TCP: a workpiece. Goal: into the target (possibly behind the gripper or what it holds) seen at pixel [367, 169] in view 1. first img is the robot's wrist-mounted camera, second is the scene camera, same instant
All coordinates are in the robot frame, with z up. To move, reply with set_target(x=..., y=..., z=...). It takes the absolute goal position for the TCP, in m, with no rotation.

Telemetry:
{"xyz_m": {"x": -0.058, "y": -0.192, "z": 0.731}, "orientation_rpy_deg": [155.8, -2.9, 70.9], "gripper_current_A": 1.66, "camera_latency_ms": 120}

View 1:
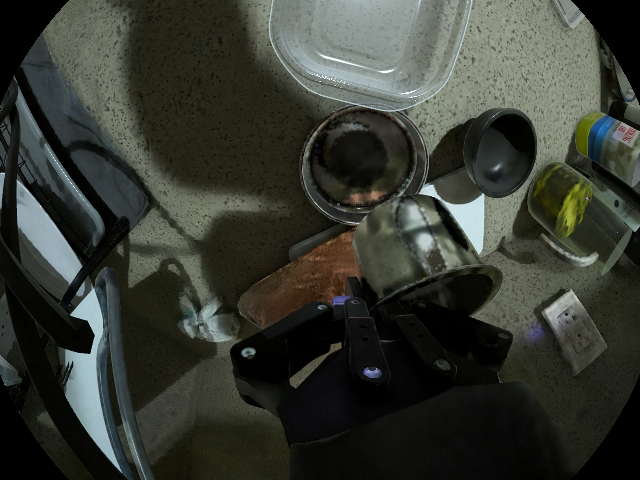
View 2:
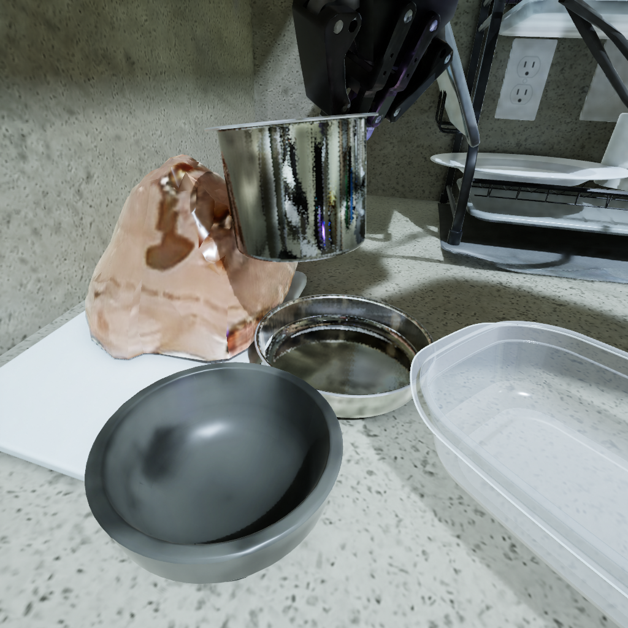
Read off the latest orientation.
[155.8, -2.9, 70.9]

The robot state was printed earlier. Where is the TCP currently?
{"x": -0.058, "y": -0.192, "z": 0.731}

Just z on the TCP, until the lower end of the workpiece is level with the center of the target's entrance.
set_target(x=-0.058, y=-0.192, z=0.662)
